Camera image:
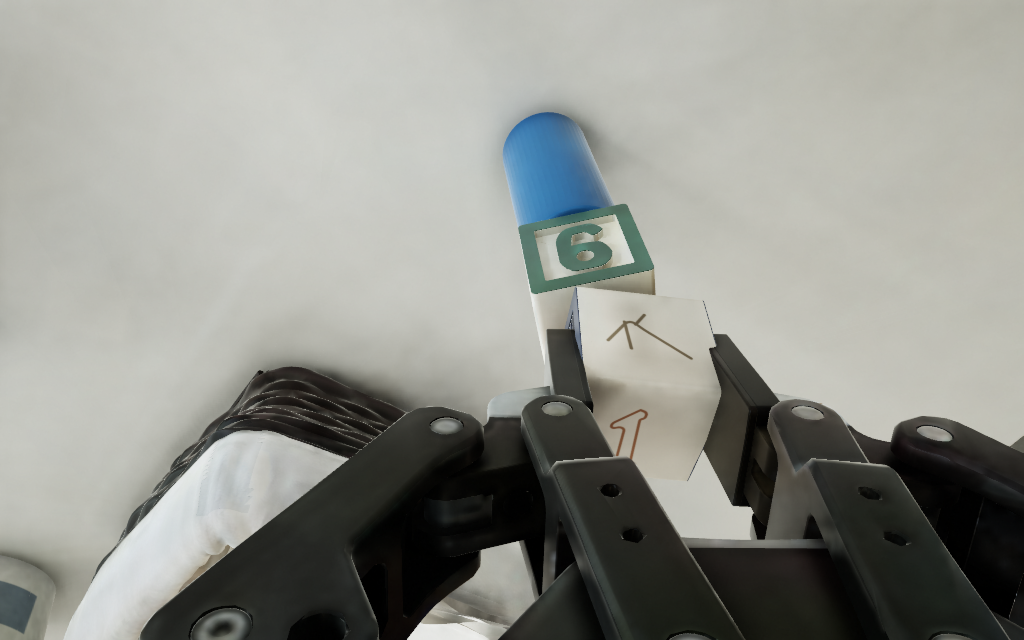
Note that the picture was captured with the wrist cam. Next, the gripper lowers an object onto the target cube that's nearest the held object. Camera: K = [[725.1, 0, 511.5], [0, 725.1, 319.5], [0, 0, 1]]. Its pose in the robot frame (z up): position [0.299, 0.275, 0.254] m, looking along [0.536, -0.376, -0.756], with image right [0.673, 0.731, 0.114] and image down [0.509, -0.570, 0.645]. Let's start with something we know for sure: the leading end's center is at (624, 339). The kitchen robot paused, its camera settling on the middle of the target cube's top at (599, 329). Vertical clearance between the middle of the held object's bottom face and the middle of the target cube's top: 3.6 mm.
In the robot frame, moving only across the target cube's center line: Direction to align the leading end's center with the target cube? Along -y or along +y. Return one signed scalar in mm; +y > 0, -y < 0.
-3.7
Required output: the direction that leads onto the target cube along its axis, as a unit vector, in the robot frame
[0.00, 0.00, -1.00]
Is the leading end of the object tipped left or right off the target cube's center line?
Right
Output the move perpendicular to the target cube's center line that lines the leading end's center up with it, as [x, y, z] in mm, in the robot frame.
[-4.2, -3.7, 0.0]
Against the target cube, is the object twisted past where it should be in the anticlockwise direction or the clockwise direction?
clockwise
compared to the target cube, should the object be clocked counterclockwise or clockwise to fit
counterclockwise
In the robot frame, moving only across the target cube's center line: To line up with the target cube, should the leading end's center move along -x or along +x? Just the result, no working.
-x
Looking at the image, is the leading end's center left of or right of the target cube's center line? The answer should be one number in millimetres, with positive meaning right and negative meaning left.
+5.1
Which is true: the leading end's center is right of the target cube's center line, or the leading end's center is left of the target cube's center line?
Right
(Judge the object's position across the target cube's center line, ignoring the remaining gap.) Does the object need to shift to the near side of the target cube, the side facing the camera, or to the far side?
near
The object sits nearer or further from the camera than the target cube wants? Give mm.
Further, 2.4 mm.
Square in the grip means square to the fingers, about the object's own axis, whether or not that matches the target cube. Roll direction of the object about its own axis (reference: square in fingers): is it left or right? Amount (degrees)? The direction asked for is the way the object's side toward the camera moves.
6 deg right
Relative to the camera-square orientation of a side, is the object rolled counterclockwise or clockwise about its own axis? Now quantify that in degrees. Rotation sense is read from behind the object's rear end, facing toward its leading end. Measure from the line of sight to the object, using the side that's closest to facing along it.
21 deg clockwise
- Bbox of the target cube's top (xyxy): [530, 268, 660, 383]
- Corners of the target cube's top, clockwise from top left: (530, 294), (656, 268), (660, 360), (548, 383)
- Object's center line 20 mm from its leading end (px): (635, 399)
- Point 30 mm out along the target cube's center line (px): (627, 420)
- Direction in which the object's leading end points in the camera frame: [0.00, -0.65, 0.76]
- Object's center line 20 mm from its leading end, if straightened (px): (645, 398)
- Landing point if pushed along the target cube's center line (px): (621, 329)
